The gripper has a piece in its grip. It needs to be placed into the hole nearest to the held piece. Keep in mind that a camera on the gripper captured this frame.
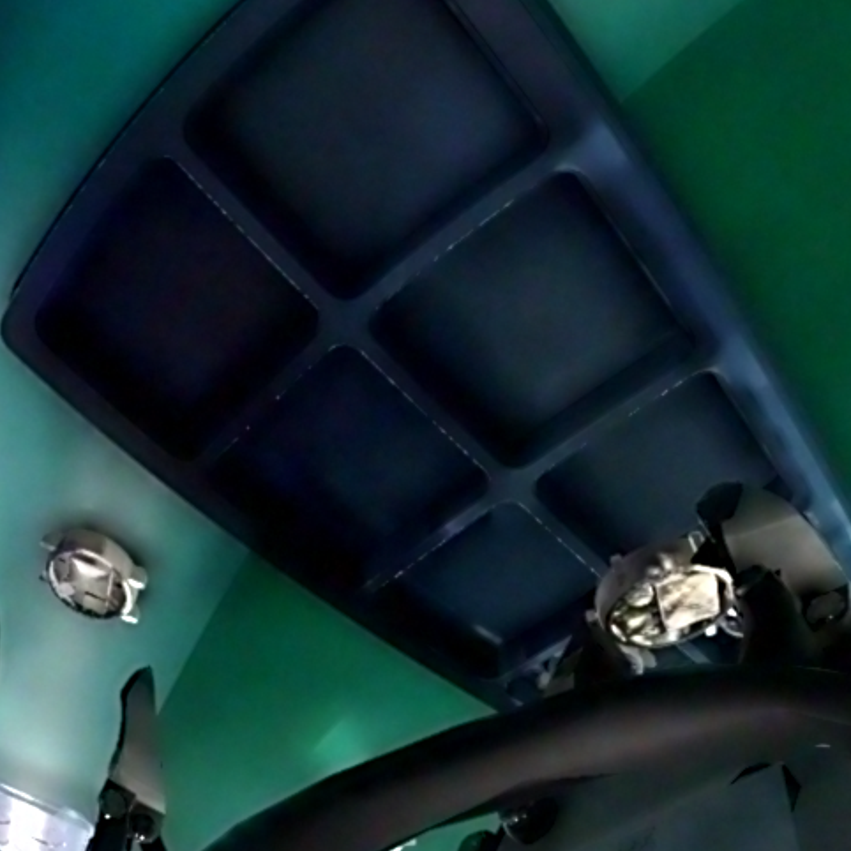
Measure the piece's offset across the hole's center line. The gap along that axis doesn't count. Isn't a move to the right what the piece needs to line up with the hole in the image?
Yes
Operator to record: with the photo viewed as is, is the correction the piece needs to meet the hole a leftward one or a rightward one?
Rightward
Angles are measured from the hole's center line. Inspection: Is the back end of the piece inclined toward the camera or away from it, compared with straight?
The back end is inclined 8.4° away from the camera.
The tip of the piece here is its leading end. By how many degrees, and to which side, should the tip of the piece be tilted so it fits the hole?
1.9° to the right
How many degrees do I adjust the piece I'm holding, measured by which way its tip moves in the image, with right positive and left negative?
1.9°
